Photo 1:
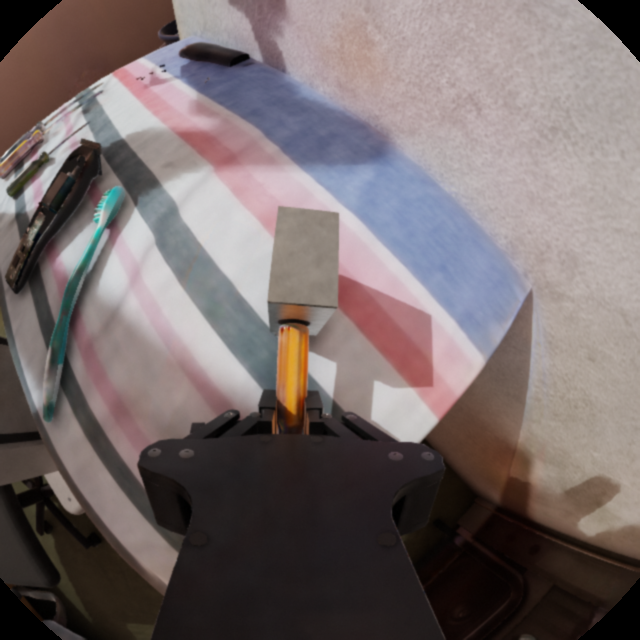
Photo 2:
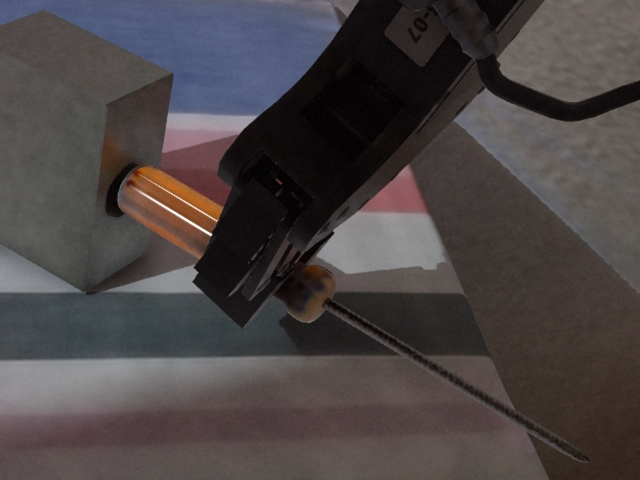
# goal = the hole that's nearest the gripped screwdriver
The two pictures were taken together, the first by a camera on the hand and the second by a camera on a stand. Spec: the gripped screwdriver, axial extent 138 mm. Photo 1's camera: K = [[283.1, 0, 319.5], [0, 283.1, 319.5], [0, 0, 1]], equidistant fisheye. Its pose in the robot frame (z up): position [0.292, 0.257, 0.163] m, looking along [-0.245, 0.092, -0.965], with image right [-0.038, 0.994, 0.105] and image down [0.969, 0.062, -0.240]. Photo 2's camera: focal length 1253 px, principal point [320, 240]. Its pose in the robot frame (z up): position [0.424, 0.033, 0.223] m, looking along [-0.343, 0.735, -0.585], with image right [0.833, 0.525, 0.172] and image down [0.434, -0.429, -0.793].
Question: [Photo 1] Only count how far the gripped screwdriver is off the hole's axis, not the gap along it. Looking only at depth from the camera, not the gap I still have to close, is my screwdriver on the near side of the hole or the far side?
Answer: It's on the near side.
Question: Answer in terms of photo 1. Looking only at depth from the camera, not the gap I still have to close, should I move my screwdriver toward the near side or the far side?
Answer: Toward the far side.
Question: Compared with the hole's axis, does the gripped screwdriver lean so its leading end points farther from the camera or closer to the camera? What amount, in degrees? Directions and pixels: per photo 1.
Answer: Closer, 4°
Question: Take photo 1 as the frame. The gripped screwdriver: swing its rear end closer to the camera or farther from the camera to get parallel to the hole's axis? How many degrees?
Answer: Closer, 4°
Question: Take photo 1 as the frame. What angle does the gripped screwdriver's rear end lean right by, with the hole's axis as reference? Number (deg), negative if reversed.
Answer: 1
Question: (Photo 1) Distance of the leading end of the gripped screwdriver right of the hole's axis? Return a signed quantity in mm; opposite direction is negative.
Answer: 0.1
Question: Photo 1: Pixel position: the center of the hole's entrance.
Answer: [294, 323]
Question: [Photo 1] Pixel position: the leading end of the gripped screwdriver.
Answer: [294, 323]
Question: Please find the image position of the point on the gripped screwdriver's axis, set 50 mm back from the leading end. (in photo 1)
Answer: [290, 428]
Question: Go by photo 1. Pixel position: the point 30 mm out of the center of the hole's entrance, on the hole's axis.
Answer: [290, 385]
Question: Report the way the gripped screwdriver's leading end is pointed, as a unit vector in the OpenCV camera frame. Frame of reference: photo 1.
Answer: [0.03, -0.99, 0.17]
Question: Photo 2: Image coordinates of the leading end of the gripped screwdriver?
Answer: [128, 183]
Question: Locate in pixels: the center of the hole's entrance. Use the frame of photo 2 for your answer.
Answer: [125, 190]
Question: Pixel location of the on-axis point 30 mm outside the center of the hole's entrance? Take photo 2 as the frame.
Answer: [215, 239]
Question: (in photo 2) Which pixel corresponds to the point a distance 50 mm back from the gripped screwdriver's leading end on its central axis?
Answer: [282, 276]
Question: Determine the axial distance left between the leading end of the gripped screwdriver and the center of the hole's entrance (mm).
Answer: 0.9 mm
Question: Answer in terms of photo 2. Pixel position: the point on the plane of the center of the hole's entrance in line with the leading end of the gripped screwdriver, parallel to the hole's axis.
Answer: [126, 181]
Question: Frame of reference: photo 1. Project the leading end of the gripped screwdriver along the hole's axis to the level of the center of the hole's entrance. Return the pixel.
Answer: [294, 321]
